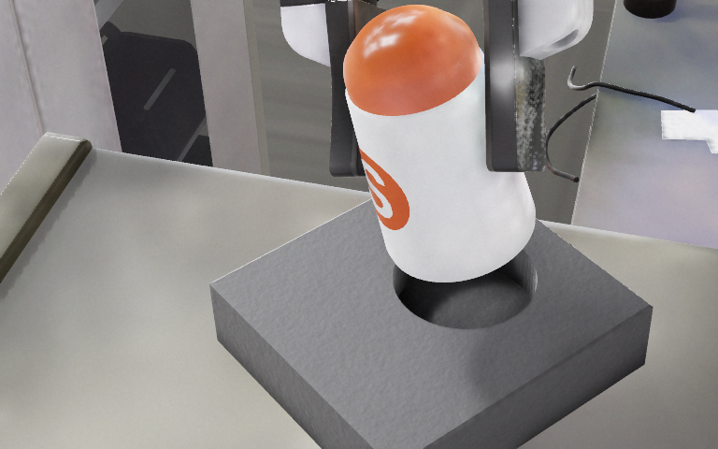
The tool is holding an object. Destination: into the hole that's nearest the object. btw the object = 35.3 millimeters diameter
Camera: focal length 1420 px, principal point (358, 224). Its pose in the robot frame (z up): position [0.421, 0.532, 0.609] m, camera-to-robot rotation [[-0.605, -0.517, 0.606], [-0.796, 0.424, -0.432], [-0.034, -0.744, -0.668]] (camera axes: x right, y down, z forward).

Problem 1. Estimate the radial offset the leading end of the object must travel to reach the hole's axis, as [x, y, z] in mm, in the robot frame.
[10.8, -10.7, 0.0]
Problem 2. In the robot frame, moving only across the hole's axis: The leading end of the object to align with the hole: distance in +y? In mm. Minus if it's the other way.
-10.7
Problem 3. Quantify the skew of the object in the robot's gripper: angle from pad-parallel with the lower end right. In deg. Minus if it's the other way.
-1
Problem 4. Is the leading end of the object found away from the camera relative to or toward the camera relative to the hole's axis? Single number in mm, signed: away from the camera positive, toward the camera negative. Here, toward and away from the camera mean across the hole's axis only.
-15.2
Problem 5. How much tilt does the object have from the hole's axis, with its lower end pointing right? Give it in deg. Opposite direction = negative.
14
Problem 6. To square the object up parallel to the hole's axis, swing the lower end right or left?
left
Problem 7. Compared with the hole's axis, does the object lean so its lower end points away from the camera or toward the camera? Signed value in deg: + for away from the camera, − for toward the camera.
-1
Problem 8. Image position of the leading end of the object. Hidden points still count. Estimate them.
(461, 231)
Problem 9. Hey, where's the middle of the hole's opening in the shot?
(464, 276)
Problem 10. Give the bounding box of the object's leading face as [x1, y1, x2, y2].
[388, 181, 536, 284]
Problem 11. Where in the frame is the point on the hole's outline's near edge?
(463, 329)
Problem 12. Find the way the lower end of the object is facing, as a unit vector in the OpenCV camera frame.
[0.27, 0.74, 0.62]
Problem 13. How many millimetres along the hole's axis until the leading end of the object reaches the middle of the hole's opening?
29.4 mm
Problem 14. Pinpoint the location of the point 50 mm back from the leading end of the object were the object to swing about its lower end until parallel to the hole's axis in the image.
(464, 52)
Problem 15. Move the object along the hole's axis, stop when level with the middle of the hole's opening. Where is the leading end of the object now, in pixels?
(459, 320)
